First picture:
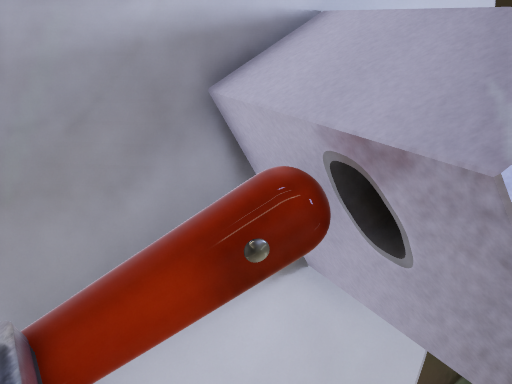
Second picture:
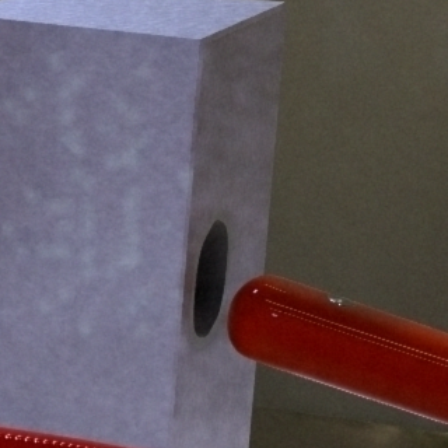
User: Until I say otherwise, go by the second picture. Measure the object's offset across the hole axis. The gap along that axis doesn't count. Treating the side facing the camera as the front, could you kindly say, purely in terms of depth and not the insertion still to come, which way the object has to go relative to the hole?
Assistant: Toward the back
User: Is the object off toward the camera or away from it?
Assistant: toward
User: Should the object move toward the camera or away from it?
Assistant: away
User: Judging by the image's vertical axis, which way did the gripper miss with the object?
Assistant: Down
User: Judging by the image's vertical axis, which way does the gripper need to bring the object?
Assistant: Up
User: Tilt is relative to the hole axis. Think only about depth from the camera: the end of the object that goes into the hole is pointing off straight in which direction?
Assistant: Toward the camera
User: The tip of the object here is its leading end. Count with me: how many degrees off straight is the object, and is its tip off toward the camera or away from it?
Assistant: 3.6 degrees, toward the camera.
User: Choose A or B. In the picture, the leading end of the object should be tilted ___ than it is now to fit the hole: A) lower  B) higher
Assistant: A
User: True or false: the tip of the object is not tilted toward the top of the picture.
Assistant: False
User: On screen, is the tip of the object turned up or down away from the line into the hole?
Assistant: up
